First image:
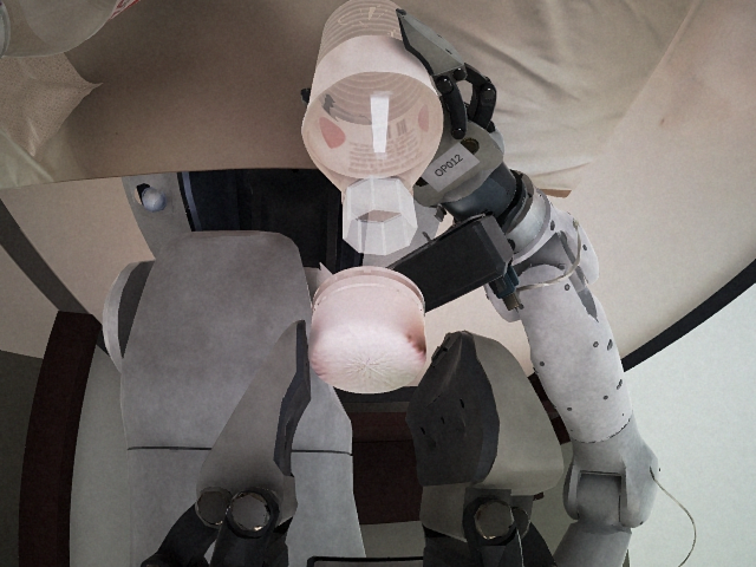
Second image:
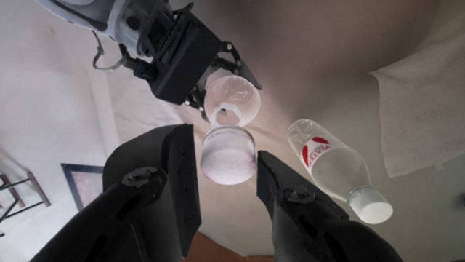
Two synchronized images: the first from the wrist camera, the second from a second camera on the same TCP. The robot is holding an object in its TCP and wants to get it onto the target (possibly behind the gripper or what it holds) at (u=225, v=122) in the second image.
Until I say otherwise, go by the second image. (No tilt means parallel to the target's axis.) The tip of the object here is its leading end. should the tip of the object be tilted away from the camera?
yes
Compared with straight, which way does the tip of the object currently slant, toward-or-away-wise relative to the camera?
Toward the camera
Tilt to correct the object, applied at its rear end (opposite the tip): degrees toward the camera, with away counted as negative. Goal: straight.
14°
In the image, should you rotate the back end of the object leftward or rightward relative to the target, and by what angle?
Leftward, 9°
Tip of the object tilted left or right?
Left
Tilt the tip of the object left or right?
Right
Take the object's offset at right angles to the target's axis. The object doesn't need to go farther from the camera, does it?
No, it doesn't.
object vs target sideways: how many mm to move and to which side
6.7 mm, left
